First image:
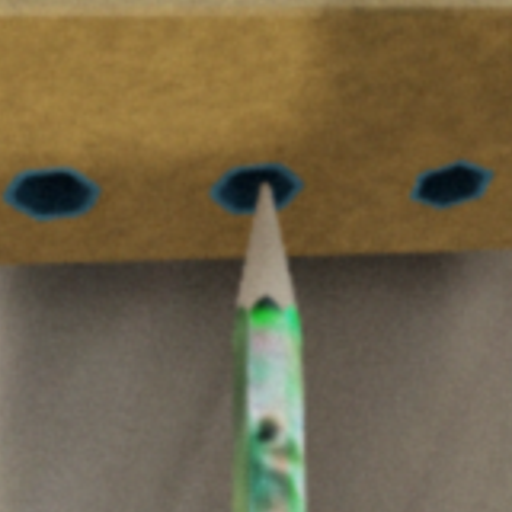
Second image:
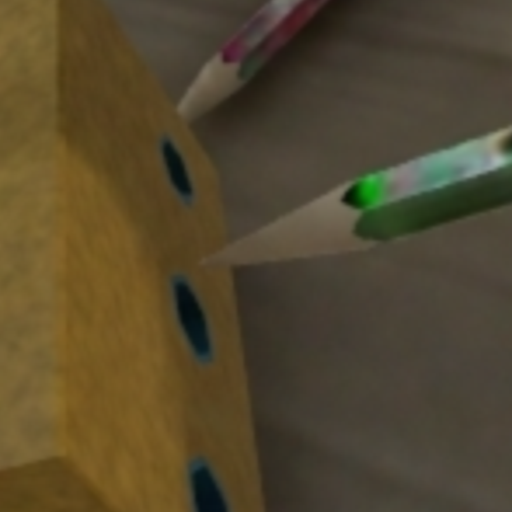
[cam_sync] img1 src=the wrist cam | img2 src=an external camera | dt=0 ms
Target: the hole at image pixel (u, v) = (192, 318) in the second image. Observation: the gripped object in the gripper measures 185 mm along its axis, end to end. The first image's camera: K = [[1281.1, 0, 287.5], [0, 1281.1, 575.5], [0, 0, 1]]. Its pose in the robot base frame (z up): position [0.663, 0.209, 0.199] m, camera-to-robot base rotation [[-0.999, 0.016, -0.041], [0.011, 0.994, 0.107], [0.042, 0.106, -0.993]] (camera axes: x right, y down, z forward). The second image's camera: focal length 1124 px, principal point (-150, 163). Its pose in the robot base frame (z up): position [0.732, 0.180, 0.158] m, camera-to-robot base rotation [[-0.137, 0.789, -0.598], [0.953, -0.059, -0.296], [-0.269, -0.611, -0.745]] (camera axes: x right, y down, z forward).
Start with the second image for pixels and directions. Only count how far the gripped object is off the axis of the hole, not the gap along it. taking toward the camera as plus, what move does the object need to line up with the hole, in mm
-7 mm
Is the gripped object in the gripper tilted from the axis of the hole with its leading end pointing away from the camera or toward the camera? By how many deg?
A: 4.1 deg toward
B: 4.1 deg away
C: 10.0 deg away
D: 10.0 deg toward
C
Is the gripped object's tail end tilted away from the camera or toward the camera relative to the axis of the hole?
Toward
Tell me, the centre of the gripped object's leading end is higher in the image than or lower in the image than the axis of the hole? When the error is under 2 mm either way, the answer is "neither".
Higher
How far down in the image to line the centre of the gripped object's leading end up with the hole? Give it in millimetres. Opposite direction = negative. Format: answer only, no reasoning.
6
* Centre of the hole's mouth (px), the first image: (256, 189)
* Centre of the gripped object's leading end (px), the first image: (265, 185)
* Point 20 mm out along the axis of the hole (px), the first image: (273, 335)
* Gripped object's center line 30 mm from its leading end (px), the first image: (267, 407)
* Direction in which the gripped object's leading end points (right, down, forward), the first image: [-0.02, -0.92, 0.40]
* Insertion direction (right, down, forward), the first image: [-0.11, -0.96, 0.26]
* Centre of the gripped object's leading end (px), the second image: (202, 265)
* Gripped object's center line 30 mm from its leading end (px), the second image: (478, 177)
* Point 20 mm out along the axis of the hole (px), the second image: (362, 269)
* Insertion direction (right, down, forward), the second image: [-0.80, 0.34, 0.49]
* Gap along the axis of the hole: 5 mm
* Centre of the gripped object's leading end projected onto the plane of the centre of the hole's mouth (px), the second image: (158, 278)
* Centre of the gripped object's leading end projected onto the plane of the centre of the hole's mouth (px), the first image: (260, 146)
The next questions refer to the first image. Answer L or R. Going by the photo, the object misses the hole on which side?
R
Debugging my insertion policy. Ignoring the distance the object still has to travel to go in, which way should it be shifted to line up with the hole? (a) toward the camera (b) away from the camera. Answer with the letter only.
b
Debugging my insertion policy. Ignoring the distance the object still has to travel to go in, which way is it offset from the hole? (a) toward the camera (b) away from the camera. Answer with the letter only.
a
